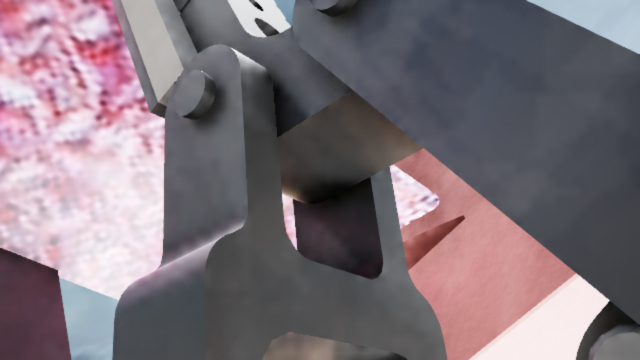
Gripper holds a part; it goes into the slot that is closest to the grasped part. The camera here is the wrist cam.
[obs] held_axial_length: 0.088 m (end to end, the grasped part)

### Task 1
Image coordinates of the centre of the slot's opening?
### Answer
(367, 286)

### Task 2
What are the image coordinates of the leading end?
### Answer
(351, 275)

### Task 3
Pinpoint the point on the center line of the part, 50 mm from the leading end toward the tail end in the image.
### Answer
(158, 174)

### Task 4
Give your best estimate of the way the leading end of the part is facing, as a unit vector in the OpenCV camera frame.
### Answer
[0.73, 0.44, 0.52]

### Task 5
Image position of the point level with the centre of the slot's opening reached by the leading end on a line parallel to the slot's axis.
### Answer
(379, 284)

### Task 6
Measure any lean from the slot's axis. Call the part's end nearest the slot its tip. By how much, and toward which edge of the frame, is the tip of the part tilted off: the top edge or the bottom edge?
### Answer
9° toward the bottom edge

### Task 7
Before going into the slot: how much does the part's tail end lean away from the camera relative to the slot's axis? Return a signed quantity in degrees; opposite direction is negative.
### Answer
10

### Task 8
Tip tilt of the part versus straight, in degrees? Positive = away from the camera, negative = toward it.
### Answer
-10°

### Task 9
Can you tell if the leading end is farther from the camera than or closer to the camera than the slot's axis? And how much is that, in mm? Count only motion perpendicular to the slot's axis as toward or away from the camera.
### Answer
Closer, 3.3 mm

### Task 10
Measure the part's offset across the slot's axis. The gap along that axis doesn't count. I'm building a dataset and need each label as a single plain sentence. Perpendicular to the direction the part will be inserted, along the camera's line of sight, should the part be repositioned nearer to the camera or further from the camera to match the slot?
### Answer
It should be repositioned further from the camera.
